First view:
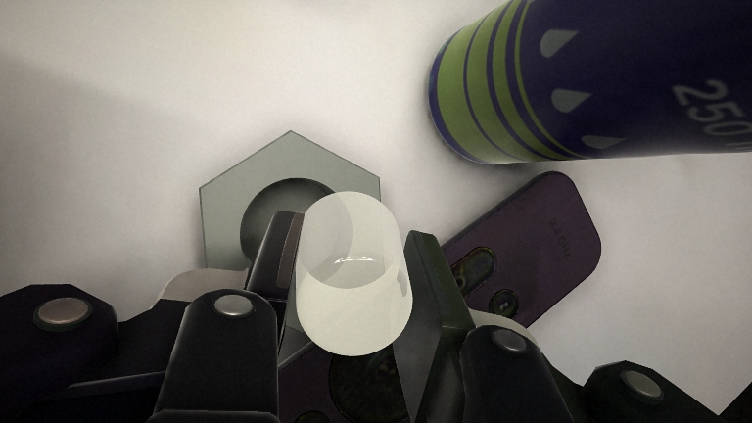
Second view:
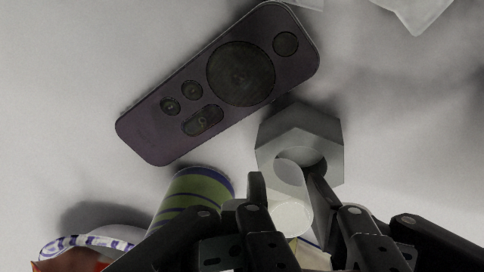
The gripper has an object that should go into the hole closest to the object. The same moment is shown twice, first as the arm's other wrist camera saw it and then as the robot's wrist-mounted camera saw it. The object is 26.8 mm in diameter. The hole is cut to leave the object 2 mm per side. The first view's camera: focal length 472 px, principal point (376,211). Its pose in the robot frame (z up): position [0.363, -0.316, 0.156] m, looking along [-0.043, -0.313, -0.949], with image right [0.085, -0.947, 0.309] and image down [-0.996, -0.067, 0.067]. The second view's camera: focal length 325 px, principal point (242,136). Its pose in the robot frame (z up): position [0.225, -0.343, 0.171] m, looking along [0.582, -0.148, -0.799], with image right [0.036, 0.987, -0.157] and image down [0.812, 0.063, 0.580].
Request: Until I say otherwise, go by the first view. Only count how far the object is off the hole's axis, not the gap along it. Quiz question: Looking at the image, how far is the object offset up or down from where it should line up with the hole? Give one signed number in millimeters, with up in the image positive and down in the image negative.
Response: -0.9 mm

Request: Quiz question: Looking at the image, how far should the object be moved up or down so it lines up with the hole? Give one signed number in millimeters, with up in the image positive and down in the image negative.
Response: +0.9 mm

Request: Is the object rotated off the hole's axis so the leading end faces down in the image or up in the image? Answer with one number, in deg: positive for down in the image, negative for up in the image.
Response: -12

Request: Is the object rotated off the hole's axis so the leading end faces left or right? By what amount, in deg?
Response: Right, 12°

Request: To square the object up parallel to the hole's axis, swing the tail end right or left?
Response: Right

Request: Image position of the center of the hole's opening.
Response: (298,234)

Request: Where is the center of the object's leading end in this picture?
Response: (347,241)

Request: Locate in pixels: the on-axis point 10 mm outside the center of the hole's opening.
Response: (304,238)

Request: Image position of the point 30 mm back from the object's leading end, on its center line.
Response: (354,293)

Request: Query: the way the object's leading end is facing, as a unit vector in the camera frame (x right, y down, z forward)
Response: [-0.10, -0.28, 0.95]

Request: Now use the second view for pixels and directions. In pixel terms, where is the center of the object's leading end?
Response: (279,179)

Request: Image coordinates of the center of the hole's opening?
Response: (299,167)

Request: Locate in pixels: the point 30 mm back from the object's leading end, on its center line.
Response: (287,212)

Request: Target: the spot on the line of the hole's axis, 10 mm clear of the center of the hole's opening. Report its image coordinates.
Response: (299,179)

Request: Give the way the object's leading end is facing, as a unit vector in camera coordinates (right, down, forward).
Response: [-0.03, -0.38, 0.93]

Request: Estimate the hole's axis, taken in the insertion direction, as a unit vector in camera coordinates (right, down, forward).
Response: [0.16, -0.58, 0.80]

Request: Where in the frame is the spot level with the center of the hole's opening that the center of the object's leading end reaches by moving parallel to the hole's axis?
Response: (280,165)

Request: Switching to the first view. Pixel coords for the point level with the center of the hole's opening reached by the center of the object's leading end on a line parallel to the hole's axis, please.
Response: (337,236)
